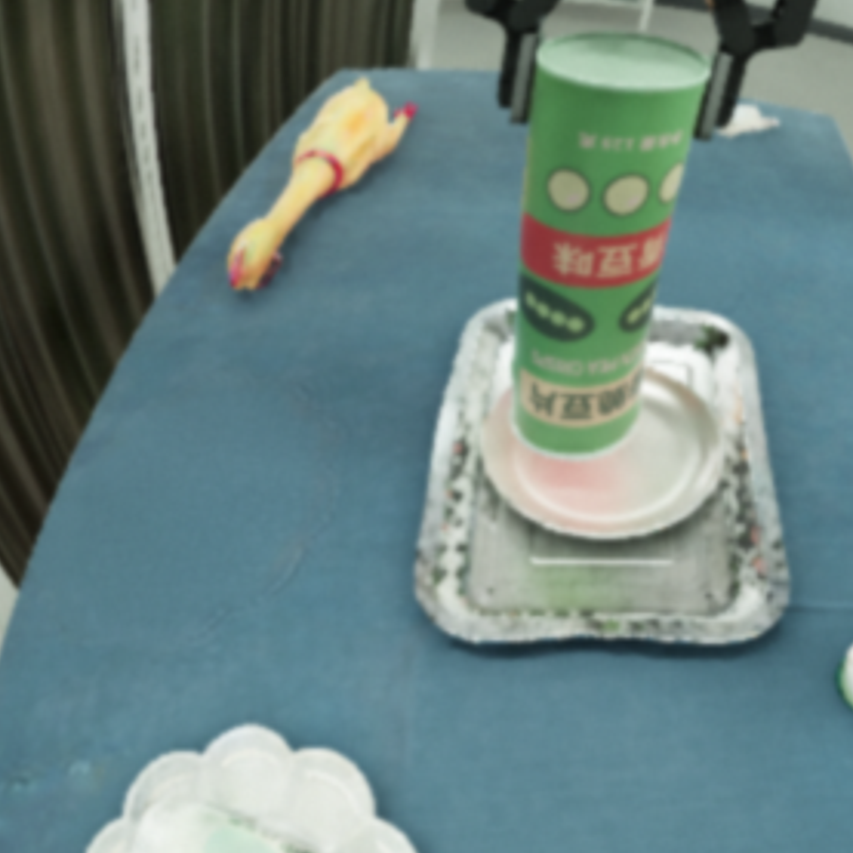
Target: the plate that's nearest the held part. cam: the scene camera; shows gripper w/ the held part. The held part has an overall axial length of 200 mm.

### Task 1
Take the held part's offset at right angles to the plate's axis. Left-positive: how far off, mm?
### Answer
17.9 mm
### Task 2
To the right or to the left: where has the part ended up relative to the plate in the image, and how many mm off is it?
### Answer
To the left, 17.9 mm
